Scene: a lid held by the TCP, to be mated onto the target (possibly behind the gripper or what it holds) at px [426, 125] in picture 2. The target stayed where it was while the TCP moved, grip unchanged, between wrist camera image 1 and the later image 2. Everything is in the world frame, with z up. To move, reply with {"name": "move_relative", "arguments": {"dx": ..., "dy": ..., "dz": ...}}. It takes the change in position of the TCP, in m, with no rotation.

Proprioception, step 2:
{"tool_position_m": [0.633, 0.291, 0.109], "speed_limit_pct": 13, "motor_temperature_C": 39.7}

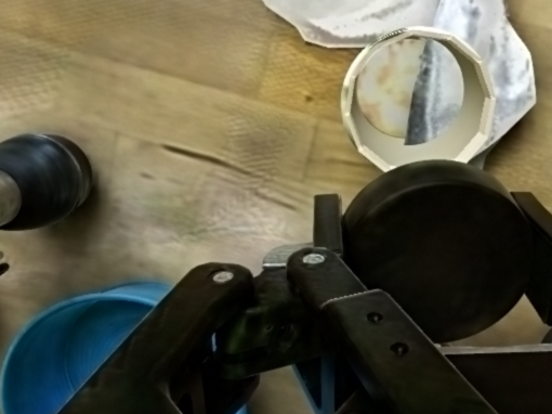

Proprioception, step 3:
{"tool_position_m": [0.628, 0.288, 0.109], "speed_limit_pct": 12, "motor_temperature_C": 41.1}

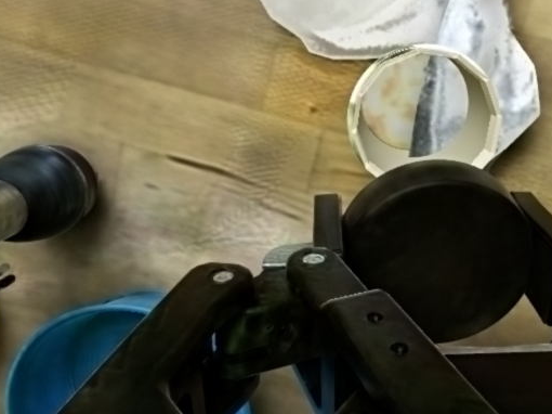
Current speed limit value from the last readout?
12%
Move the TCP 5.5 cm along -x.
{"name": "move_relative", "arguments": {"dx": -0.055, "dy": 0.000, "dz": 0.000}}
